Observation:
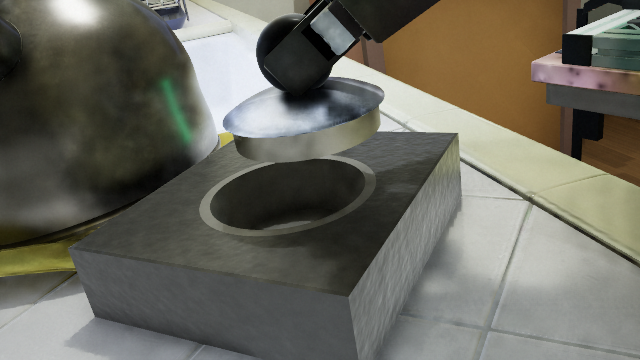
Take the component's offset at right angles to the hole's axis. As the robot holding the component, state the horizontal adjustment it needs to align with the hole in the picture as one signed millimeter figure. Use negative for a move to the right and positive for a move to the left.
+14.6 mm
